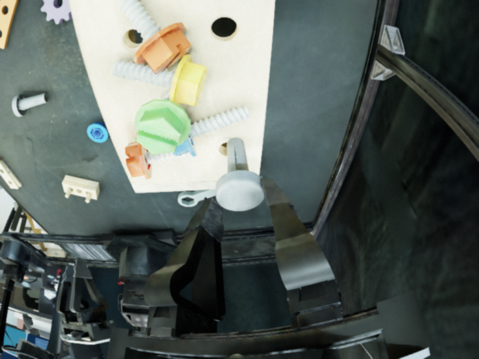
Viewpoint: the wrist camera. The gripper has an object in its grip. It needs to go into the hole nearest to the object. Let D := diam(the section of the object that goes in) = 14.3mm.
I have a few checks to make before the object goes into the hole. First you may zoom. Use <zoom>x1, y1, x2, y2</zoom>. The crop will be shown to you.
<zoom>160, 90, 260, 190</zoom>
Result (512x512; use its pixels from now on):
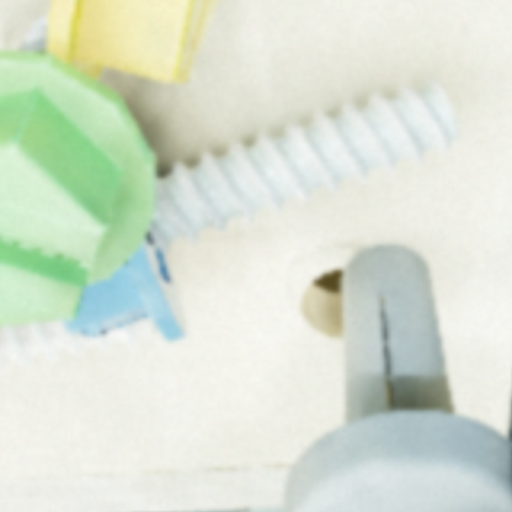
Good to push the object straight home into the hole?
No. Shift the object 6 mm left and 6 mm farther from the camera. Then guide it straight in.
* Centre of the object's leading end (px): (386, 277)
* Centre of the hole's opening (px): (348, 304)
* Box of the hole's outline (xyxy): [301, 269, 396, 338]
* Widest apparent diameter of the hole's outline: 95 px
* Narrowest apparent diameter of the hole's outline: 69 px
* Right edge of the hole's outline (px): (396, 300)
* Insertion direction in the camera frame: [-0.08, -0.75, 0.66]
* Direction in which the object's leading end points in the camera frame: [-0.07, -0.74, 0.67]
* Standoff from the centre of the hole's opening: 1 mm
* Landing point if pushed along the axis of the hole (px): (385, 274)
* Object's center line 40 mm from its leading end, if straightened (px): (406, 468)
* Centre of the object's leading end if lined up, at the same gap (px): (349, 307)
